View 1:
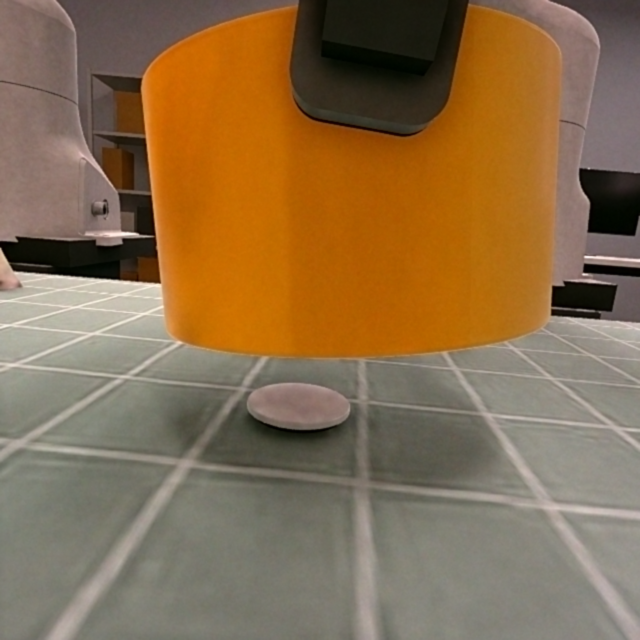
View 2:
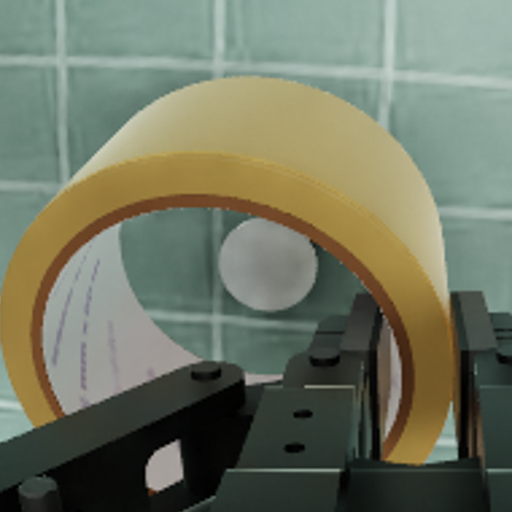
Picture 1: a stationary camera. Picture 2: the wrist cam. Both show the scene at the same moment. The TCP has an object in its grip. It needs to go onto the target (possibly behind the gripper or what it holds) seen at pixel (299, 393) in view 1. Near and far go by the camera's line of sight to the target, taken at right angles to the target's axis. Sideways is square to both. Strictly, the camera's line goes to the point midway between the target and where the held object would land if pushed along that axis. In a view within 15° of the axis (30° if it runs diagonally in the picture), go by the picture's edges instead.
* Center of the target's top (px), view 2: [266, 268]
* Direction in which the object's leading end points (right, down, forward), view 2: [0.06, -0.40, 0.91]
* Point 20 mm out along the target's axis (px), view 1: [304, 324]

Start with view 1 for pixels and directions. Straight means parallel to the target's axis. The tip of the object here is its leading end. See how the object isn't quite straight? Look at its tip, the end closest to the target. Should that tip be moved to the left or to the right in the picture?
Left

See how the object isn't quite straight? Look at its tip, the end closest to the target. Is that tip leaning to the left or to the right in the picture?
Right
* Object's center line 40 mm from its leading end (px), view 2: [228, 339]

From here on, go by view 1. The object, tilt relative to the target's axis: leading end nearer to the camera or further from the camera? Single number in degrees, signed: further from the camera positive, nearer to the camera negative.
-2

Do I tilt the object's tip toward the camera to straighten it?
No.
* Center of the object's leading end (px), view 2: [257, 255]
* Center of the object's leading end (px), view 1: [351, 314]
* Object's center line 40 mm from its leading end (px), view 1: [347, 158]
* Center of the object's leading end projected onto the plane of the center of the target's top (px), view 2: [268, 227]

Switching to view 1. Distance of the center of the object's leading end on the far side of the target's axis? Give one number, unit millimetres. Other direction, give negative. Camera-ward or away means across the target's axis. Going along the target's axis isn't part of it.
-1.1
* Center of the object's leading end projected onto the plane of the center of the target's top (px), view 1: [344, 399]
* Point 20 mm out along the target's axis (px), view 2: [256, 295]
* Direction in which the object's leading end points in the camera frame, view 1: [0.04, 0.98, 0.17]

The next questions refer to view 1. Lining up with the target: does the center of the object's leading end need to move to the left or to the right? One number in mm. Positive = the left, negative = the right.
12.6

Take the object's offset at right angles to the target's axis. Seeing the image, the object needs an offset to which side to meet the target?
The left
